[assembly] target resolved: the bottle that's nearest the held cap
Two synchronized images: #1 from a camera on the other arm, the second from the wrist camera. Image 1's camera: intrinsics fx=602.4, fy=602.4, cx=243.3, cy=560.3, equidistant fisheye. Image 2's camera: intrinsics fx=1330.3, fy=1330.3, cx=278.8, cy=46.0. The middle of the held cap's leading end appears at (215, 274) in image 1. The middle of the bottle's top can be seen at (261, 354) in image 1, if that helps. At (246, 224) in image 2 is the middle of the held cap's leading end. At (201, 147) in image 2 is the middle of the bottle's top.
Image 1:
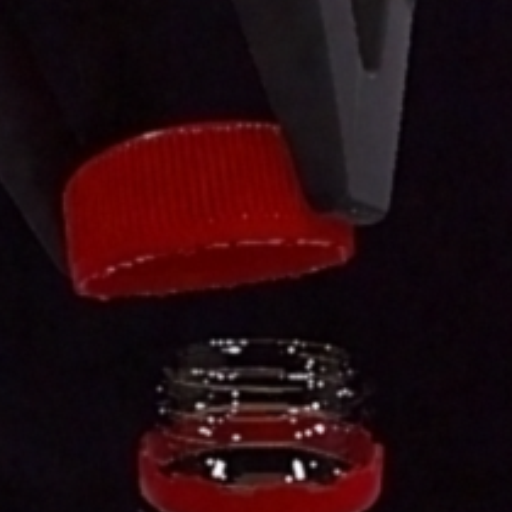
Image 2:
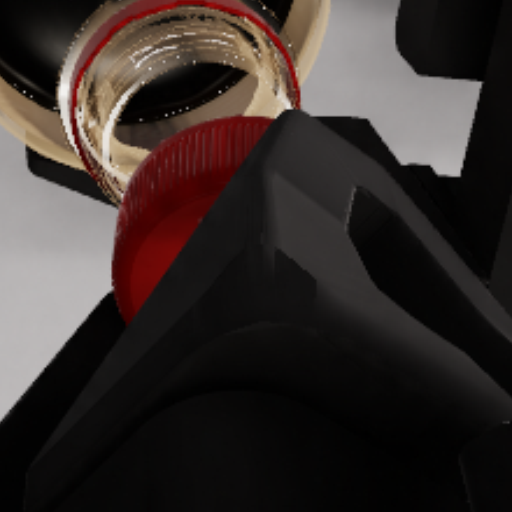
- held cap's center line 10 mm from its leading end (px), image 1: (203, 187)
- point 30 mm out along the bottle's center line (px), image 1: (262, 103)
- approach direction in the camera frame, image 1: [0.00, 0.87, 0.49]
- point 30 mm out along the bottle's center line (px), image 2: (247, 270)
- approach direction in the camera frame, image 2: [-0.21, -0.35, 0.91]
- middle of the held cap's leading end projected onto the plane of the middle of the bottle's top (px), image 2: (231, 187)
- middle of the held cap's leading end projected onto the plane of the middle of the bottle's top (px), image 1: (216, 361)
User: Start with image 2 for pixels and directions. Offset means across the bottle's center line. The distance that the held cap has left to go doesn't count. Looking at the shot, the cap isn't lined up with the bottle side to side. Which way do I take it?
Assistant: Left
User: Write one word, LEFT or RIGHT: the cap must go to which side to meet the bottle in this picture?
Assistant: LEFT
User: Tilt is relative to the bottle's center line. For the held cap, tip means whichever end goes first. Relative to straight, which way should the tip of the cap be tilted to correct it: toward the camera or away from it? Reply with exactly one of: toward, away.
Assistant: away
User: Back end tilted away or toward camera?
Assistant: away
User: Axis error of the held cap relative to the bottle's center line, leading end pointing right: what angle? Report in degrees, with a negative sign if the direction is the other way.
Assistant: 12
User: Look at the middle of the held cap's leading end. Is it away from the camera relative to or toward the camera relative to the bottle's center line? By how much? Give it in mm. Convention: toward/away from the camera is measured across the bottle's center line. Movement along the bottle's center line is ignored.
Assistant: away, 6.7 mm
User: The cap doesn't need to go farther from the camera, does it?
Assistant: No, it doesn't.
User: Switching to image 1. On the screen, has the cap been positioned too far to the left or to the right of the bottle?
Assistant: It has been positioned too far to the left.
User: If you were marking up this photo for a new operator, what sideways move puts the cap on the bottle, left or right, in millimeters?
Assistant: Right, 5.2 mm
